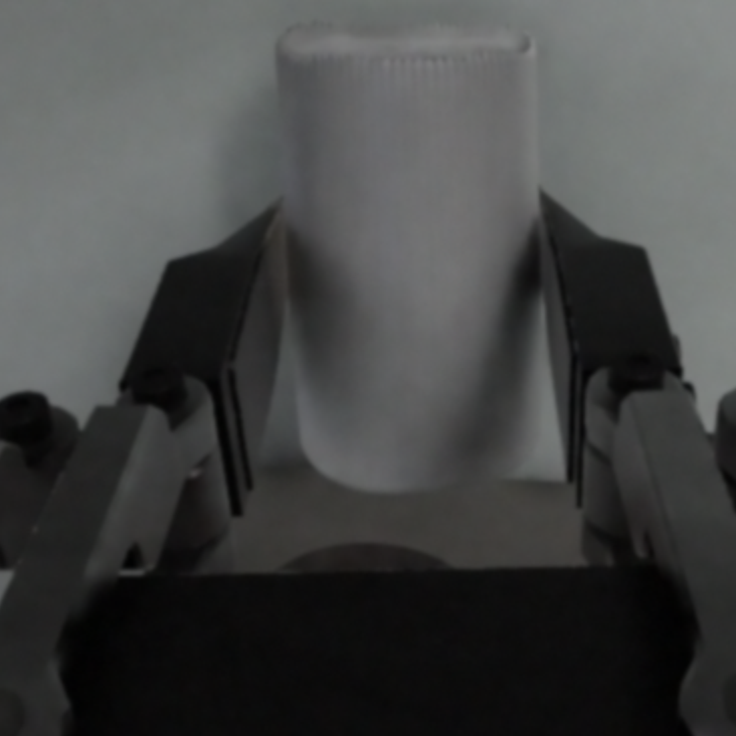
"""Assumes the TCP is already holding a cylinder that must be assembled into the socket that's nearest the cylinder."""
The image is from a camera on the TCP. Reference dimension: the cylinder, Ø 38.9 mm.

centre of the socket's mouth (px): (370, 610)
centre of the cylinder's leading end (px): (420, 441)
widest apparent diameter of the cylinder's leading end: 235 px
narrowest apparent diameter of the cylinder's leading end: 111 px
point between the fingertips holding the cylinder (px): (414, 201)
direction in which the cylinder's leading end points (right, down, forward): [0.03, 0.94, 0.34]
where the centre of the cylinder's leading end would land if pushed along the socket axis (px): (408, 603)
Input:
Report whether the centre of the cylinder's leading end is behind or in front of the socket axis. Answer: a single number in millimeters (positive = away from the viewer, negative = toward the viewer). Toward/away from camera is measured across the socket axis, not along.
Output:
2.4
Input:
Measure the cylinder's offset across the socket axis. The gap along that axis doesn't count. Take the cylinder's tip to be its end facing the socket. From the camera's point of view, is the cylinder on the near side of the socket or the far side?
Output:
The far side.
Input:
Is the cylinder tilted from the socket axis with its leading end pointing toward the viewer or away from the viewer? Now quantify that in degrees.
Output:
1° toward
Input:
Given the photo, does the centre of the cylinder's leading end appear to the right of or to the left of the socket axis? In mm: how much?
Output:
6.2 mm right
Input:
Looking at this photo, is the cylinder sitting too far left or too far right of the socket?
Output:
It's sitting too far right.
